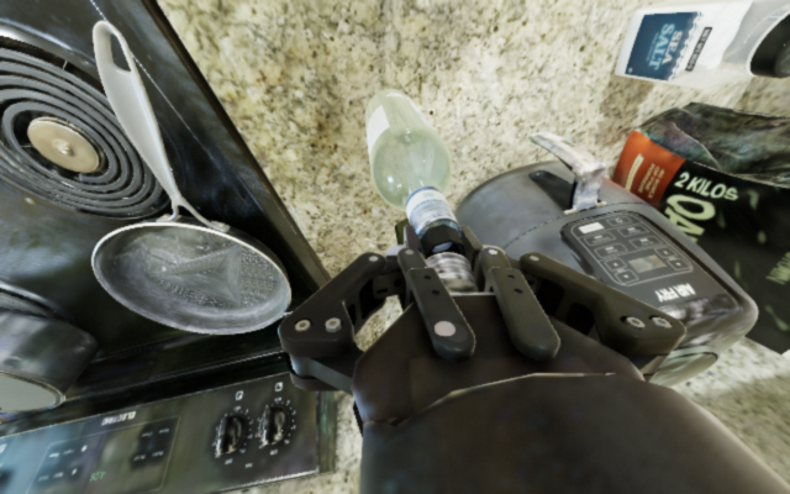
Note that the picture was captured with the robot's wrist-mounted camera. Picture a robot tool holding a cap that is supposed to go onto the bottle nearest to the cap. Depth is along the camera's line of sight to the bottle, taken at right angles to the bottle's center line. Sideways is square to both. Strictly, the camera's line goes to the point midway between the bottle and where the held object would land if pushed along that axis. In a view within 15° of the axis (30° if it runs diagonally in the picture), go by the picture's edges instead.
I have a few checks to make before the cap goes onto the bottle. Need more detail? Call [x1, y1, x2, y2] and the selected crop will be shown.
[390, 170, 520, 300]
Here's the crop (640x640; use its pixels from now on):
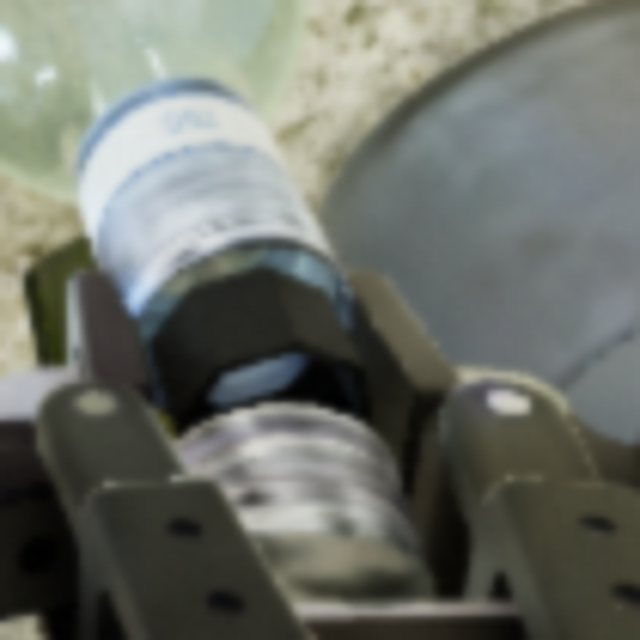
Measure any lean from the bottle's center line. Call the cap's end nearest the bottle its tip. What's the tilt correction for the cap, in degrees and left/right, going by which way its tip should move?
6° left
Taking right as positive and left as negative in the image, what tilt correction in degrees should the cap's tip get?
-6°
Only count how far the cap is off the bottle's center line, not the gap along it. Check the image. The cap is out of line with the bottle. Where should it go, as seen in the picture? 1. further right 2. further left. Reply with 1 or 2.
1
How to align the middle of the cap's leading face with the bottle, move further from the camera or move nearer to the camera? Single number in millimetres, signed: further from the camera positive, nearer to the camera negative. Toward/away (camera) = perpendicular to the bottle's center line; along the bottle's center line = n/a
-4.0
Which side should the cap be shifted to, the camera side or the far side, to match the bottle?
The camera side, 4.0 mm.
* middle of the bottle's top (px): [274, 423]
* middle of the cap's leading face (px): [266, 495]
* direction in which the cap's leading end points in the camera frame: [-0.01, -0.66, 0.75]
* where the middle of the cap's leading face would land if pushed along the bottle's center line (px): [251, 455]
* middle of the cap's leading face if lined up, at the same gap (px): [290, 462]
